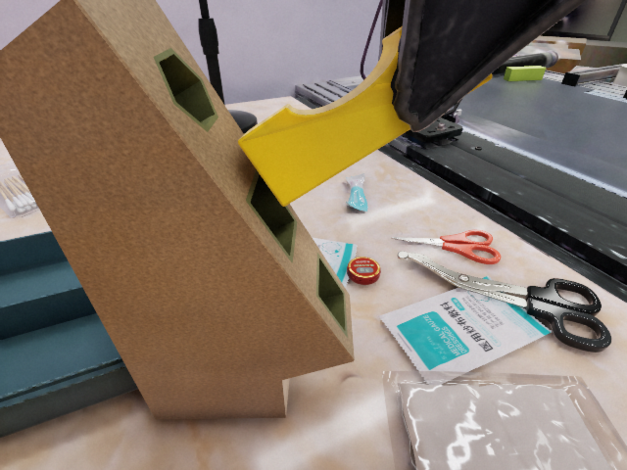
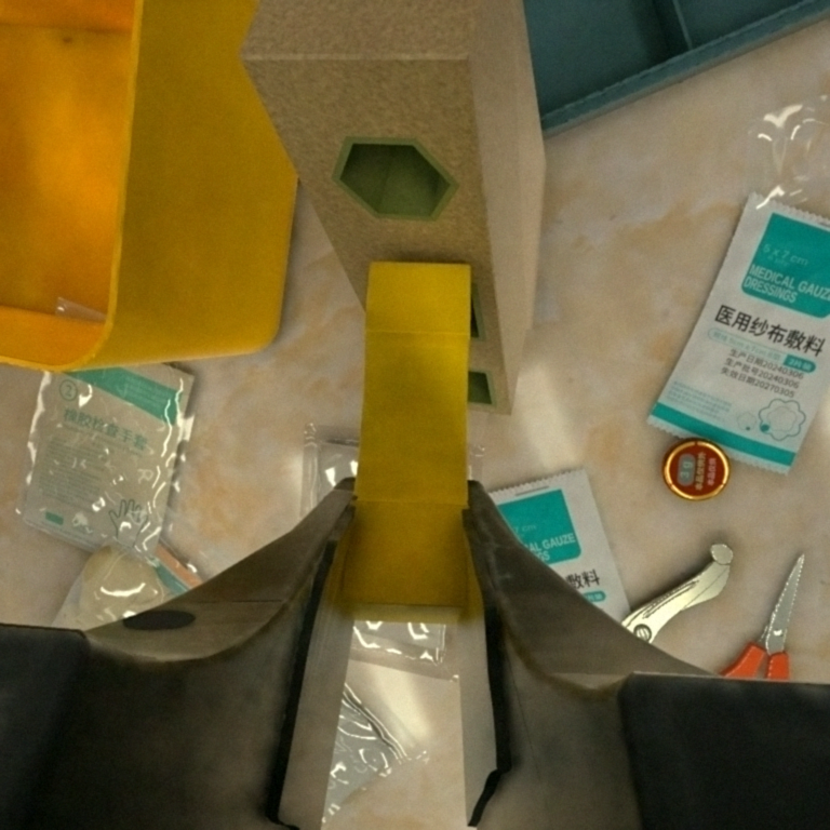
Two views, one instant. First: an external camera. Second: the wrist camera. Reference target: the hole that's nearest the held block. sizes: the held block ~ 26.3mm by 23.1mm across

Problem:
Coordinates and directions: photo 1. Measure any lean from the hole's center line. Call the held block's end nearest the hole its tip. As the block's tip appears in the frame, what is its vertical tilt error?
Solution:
Tip tilted down
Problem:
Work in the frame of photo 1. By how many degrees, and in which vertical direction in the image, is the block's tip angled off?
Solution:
7° down
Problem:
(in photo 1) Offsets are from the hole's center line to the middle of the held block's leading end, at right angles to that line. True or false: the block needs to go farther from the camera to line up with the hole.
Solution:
True
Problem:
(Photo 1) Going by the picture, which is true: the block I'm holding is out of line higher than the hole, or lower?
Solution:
higher
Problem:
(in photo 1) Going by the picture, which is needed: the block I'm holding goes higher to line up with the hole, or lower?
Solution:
lower
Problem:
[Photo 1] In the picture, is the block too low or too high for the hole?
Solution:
It's too high in the picture.
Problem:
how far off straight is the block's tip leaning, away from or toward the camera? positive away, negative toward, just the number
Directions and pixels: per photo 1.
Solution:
-8°
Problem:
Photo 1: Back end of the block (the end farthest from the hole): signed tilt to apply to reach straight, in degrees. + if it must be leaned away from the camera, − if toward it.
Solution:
-8°
